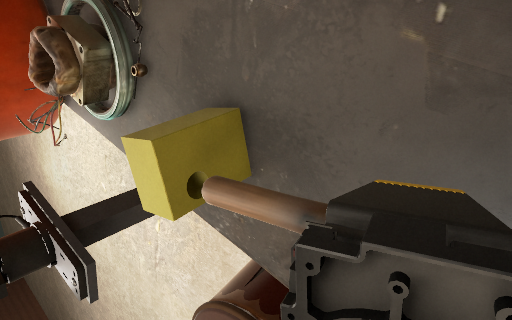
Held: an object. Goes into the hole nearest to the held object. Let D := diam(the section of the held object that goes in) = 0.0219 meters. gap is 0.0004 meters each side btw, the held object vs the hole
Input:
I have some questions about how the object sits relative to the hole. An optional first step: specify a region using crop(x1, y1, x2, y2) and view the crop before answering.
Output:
crop(110, 100, 270, 260)
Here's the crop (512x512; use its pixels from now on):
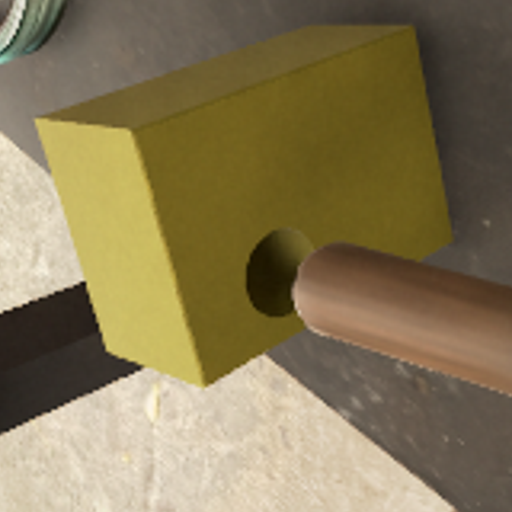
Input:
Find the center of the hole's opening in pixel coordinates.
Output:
(282,272)
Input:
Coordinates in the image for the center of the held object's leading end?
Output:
(318,283)
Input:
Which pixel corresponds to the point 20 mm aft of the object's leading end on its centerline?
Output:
(381,301)
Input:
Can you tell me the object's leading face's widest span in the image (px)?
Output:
79
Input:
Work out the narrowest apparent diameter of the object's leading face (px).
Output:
54
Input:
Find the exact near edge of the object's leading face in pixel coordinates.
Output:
(291,276)
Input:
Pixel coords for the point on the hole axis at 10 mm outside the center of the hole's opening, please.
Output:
(308,279)
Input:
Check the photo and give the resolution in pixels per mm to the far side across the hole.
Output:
3.1
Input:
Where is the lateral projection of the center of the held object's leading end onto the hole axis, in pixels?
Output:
(335,285)
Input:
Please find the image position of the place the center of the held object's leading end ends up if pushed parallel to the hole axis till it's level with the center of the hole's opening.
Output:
(265,270)
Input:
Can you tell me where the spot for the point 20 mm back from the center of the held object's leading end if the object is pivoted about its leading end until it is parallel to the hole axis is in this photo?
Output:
(377,297)
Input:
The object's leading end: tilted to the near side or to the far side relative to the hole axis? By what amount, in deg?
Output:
5 degrees to the near side
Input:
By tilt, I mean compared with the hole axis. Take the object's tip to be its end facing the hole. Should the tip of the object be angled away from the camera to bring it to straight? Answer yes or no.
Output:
yes
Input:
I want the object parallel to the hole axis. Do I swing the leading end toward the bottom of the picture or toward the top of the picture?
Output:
down
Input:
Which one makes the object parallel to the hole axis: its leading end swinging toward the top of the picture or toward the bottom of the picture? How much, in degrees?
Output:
2 degrees down
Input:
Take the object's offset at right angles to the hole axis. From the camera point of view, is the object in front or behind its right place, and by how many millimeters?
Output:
In front, 5.5 mm
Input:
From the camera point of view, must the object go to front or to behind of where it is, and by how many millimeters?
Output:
To behind, 5.5 mm
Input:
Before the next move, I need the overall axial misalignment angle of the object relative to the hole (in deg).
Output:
5
